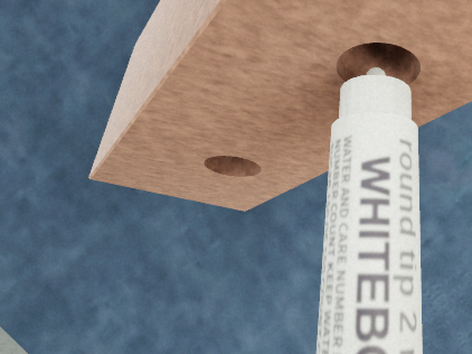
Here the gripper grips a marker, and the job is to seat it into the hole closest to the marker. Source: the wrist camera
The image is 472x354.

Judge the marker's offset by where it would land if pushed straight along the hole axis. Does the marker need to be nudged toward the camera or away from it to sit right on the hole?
Away from it
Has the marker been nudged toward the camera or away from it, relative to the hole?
Toward it
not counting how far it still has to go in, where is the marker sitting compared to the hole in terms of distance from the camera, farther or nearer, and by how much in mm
nearer, 3 mm
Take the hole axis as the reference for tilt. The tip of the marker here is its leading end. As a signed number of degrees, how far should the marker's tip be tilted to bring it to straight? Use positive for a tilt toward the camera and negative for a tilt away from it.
-5°
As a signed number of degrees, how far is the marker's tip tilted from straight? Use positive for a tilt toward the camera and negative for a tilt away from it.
+5°
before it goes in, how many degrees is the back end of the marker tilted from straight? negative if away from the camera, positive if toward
-5°
